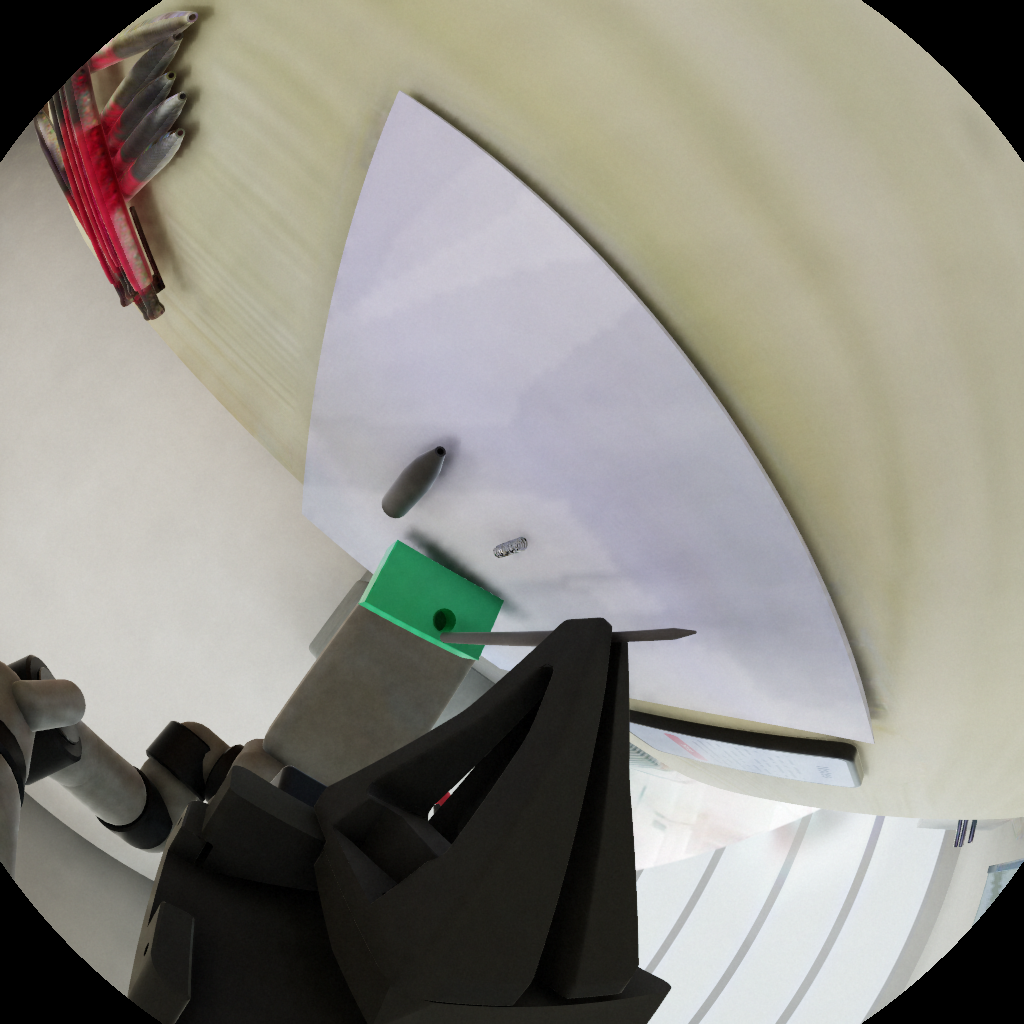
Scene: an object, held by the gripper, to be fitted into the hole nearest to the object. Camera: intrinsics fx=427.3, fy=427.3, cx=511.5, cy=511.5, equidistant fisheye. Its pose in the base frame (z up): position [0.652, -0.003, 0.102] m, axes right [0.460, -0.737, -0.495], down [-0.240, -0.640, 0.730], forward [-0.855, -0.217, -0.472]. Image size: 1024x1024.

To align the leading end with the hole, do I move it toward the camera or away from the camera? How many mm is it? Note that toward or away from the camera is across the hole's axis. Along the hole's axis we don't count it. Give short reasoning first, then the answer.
Leading end at (445, 637), hole at (444, 620)
Gap along the axis ≈ 9.4 mm
Pushed straight in, it lands at (437, 636)
Its miss has a component of 6.4 px toward the camera
Scale that way ≈ 2.26 px/mm
Offset = 6.4 / 2.26 = 2.8 mm
=> Away, 2.8 mm
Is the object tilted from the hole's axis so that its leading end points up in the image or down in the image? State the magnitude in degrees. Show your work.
Leading end at (445, 637)
50 mm back along its center line: (514, 638)
If it were straight, that would be at (499, 641)
The difference has a component of 2.6 px up in the image
At about 3.36 px/mm, that's 2.6 / 3.36 = 0.8 mm
Its rear end leans asin(0.8 / 50) = 1° that way, so its leading end points down in the image
=> Down, 1 deg
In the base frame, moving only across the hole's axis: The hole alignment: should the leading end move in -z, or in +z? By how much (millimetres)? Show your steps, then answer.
Move down in the image ≈ -7.0 mm, along [0.00, -0.55, 0.83]
Move away from the camera ≈ 2.8 mm, along [0.00, -0.83, -0.55]
z: -7.0 × 0.83 + 2.8 × -0.55 = -7.4 mm
=> -z, 7.4 mm
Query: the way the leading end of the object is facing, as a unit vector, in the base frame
[-0.99, 0.07, 0.07]
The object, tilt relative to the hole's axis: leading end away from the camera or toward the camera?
Toward
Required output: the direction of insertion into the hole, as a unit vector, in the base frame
[-1.00, 0.00, 0.00]
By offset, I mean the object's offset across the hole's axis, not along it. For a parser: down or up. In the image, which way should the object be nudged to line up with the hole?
up
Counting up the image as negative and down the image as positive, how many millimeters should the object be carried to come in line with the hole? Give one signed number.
-7.0 mm
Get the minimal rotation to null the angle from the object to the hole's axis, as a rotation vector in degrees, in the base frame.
[0, -4, 4]
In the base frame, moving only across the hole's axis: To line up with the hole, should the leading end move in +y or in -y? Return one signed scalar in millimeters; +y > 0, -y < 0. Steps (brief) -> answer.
Move down in the image ≈ -7.0 mm, along [0.00, -0.55, 0.83]
Move away from the camera ≈ 2.8 mm, along [0.00, -0.83, -0.55]
y: -7.0 × -0.55 + 2.8 × -0.83 = 1.5 mm
=> 1.5
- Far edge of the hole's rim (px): (456, 620)
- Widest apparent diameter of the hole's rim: 24 px
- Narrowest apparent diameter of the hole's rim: 23 px
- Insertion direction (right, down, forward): [-0.46, 0.24, 0.85]
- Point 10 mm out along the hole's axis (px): (452, 620)
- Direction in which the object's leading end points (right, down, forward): [-0.55, 0.24, 0.80]
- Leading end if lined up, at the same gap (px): (451, 620)
